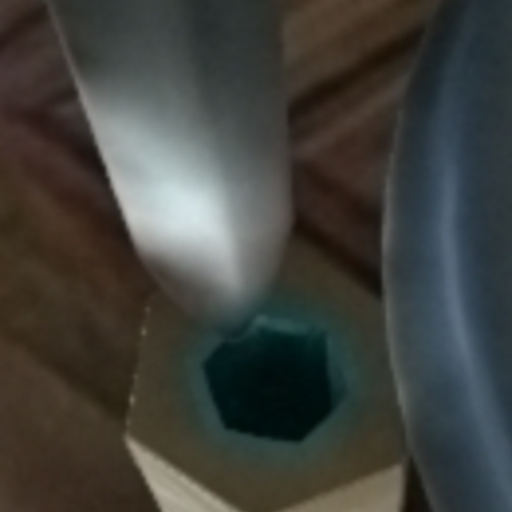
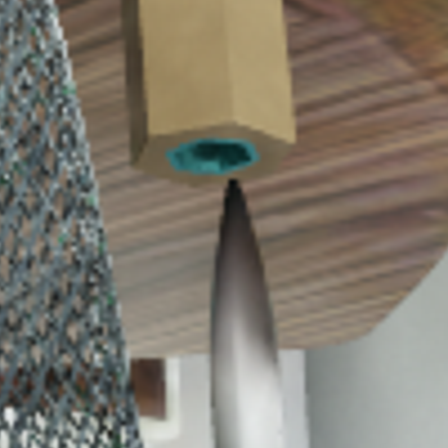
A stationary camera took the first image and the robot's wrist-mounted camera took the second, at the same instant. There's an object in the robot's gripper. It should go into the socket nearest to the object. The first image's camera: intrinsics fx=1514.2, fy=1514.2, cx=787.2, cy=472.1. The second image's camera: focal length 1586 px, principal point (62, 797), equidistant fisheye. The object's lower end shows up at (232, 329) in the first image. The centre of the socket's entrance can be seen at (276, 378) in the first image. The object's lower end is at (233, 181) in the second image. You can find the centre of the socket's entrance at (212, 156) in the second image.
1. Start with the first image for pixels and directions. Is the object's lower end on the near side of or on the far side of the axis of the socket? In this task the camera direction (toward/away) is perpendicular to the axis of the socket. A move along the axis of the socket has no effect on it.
Far side
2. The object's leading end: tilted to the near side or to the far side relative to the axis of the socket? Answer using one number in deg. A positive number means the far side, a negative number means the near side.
6
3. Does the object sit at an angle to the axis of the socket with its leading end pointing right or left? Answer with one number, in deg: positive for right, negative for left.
0
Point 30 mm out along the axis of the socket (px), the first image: (240, 173)
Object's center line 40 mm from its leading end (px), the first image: (174, 62)
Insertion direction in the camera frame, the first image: [-0.25, 0.28, 0.93]
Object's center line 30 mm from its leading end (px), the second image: (247, 410)
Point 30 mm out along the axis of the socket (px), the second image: (230, 394)
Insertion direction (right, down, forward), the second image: [-0.05, -1.00, 0.01]
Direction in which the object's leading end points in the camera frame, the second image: [-0.02, -0.99, 0.11]
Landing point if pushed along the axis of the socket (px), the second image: (231, 164)
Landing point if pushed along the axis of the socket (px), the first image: (235, 341)
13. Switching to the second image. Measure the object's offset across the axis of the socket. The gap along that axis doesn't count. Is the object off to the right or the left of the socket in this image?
The right
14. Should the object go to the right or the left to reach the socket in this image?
The left
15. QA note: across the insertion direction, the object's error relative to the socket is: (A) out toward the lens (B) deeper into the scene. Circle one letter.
B
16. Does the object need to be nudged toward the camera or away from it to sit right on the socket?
Toward it
